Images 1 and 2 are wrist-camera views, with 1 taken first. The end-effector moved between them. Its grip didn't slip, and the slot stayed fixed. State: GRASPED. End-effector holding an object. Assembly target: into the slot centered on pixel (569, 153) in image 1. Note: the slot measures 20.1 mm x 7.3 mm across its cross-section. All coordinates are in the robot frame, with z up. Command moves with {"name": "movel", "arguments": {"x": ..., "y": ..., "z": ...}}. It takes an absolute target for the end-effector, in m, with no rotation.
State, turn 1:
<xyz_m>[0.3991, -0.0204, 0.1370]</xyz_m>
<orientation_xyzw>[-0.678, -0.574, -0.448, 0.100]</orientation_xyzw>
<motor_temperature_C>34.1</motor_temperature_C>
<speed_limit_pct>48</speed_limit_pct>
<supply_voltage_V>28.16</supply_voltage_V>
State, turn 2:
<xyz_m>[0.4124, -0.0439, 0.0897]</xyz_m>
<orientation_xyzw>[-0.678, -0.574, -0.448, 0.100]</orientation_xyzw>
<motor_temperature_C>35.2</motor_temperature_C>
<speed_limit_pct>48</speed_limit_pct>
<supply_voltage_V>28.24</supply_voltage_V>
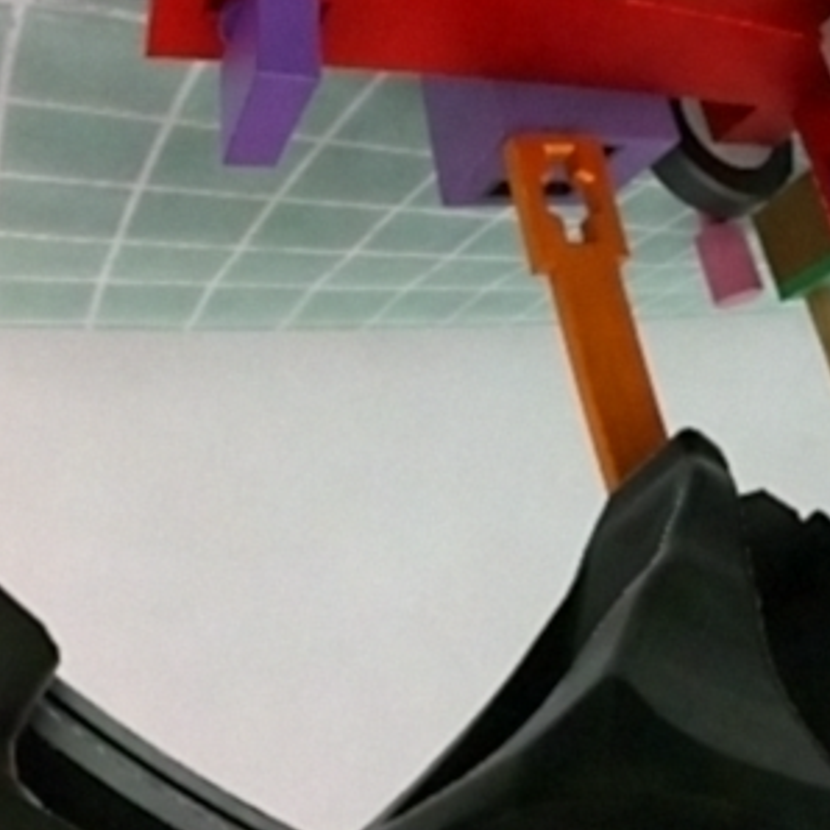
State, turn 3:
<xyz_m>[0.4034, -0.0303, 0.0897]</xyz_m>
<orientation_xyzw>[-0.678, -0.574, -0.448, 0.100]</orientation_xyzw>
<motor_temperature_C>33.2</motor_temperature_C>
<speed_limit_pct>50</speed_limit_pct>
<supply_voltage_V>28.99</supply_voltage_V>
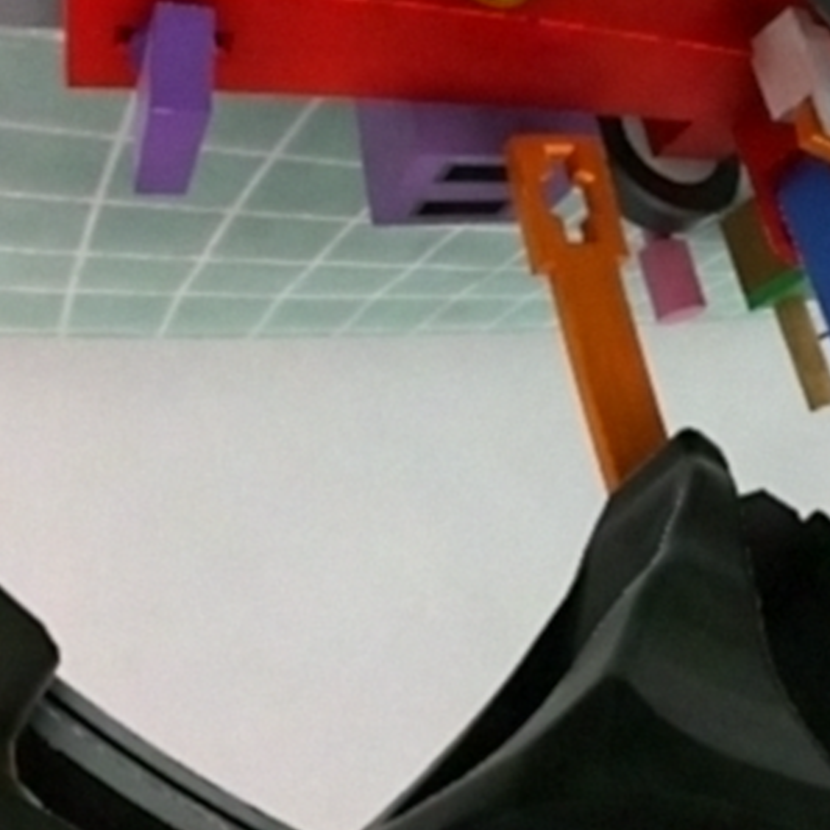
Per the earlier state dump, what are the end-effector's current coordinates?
[0.4034, -0.0303, 0.0897]
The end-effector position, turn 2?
[0.4124, -0.0439, 0.0897]
